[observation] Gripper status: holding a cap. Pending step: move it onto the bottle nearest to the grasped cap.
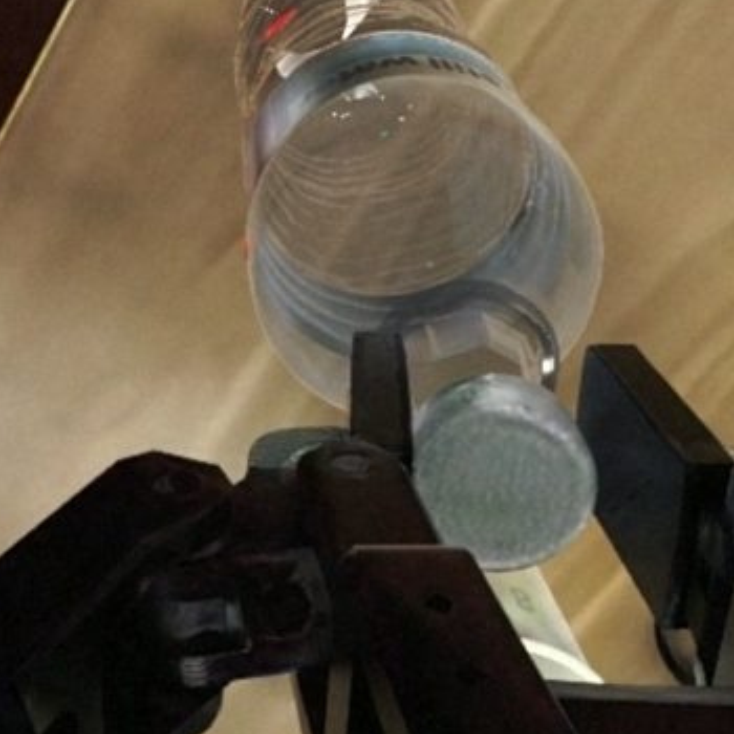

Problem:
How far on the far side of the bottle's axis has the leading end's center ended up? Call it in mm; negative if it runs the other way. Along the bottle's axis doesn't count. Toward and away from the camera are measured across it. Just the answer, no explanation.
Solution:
6.5
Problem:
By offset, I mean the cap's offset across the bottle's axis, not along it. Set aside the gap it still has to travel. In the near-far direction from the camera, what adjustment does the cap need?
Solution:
Move it nearer the camera.
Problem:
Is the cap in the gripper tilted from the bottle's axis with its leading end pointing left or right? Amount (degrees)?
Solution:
right, 0.7°
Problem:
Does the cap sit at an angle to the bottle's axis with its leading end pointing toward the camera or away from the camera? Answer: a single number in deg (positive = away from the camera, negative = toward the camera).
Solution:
4.4
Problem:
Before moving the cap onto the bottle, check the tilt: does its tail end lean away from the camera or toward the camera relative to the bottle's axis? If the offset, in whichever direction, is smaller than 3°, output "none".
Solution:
toward
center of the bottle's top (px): (474, 402)
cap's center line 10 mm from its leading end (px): (503, 496)
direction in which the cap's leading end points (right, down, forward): [-0.02, -0.36, 0.93]
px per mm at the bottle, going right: 7.0
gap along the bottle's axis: 4.0 mm
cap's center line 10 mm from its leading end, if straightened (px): (505, 500)
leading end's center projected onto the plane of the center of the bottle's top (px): (485, 438)
